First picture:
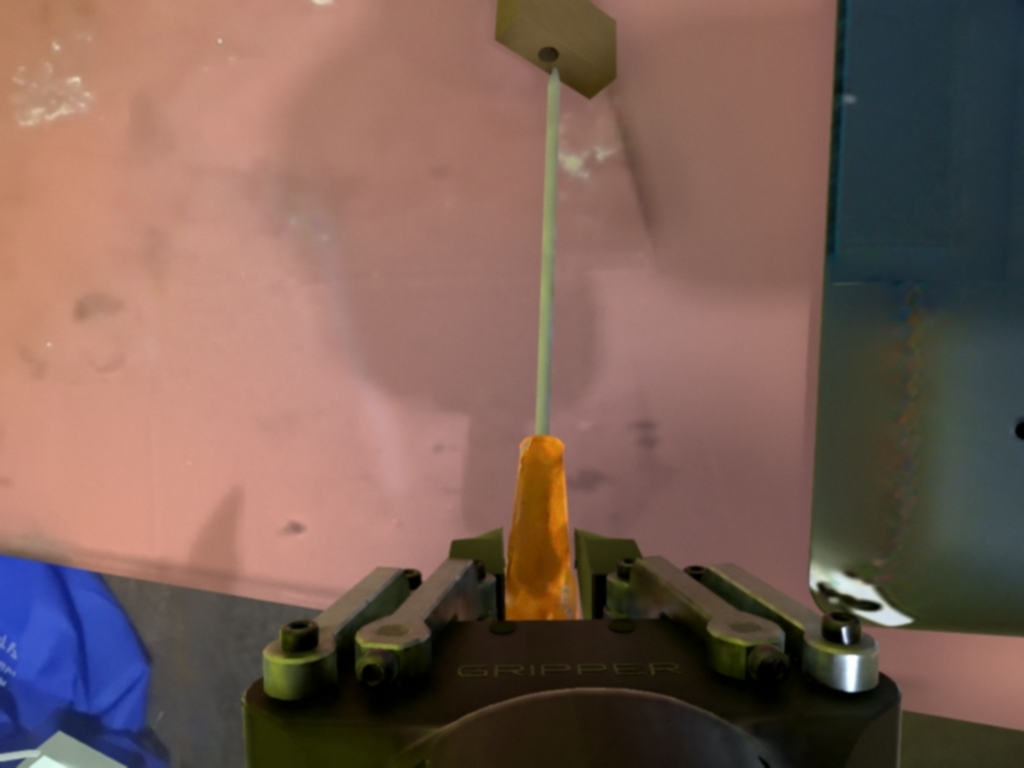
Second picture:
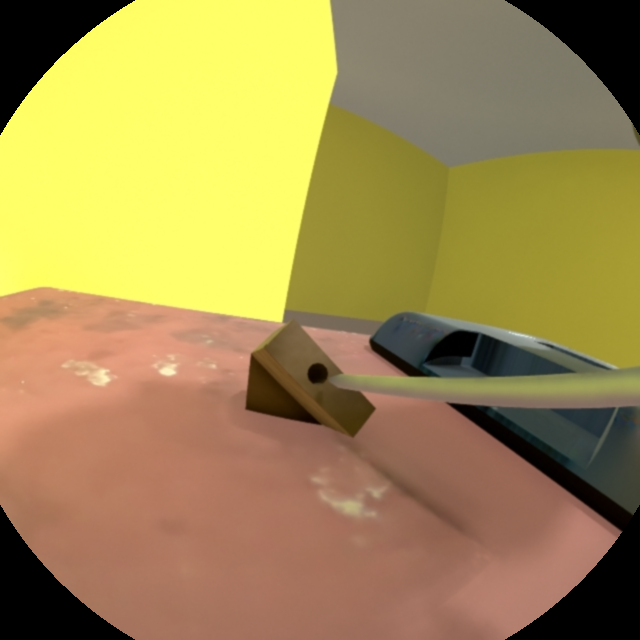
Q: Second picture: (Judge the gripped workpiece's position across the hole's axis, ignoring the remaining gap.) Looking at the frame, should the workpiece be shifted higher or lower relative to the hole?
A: Higher
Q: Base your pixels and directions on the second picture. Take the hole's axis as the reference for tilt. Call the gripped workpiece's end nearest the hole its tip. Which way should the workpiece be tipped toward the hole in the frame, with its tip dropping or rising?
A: dropping
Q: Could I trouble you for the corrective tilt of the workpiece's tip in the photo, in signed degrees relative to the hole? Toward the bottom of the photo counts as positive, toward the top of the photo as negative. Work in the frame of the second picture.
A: +1.7°
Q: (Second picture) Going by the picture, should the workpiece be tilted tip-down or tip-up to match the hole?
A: tip-down
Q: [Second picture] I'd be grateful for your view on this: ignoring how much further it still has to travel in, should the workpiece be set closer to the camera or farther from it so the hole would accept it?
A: closer
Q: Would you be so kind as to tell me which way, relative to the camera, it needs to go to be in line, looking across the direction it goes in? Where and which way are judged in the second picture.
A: Toward the camera
